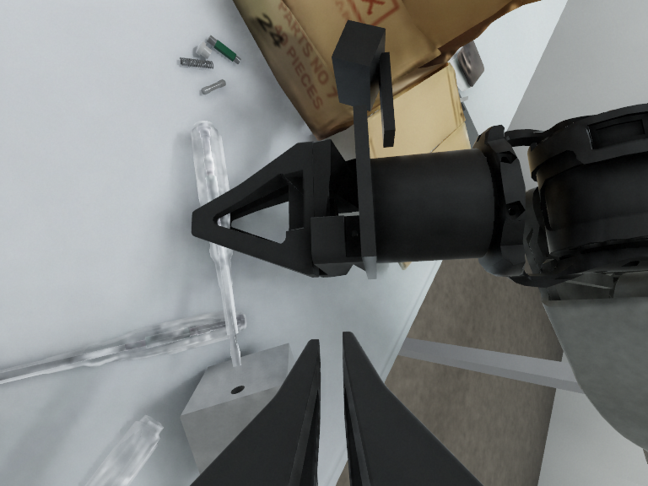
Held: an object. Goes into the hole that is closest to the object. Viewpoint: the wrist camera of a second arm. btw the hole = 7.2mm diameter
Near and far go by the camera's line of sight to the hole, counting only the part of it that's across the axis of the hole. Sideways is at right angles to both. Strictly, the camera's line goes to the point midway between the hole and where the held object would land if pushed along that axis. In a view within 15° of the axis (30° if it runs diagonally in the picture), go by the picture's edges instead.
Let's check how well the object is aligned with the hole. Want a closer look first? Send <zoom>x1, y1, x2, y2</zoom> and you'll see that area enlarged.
<zoom>170, 290, 300, 420</zoom>
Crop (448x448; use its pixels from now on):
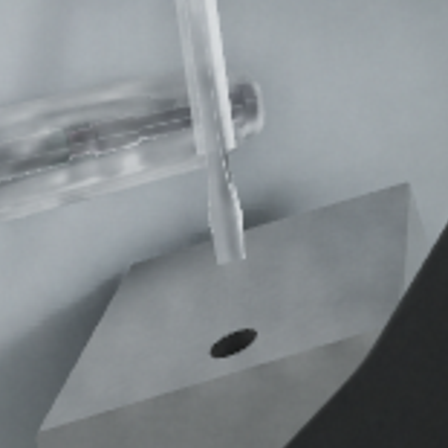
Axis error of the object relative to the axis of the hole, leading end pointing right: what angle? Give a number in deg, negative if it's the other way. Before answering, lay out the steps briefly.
Leading end at [231, 261]
30 mm back along its center line: [204, 67]
If it were straight, that would be at [173, 80]
The difference has a component of 35.1 px right
At about 6.74 px/mm, that's 35.1 / 6.74 = 5.2 mm
Its back end leans asin(5.2 / 30) = 10° that way, so its leading end points left
Answer: -10
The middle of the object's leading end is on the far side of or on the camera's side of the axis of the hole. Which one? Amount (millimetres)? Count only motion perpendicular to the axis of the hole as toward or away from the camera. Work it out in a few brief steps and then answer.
Leading end at [231, 261], hole at [233, 343]
Gap along the axis ≈ 9.7 mm
Pushed straight in, it lands at [250, 318]
Its miss has a component of 15.7 px away from the camera
Scale that way ≈ 2.8 px/mm
Offset = 15.7 / 2.8 = 5.6 mm
Answer: far side, 5.6 mm
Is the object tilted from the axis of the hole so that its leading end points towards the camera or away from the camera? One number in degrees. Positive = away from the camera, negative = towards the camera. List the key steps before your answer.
If it were straight, the object would be seen about 69° from end-on
It's seen about 86° from end-on
Its back end leans 86 - 69 = 17° away from the camera, so its leading end points towards the camera
Answer: -17
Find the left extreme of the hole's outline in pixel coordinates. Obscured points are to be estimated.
[209, 354]
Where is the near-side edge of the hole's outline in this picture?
[236, 353]
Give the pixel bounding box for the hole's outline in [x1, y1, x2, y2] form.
[209, 329, 257, 358]
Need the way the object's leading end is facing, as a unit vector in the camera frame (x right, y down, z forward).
[0.20, 0.95, -0.22]
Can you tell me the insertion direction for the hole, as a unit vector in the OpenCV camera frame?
[0.27, 0.96, 0.12]
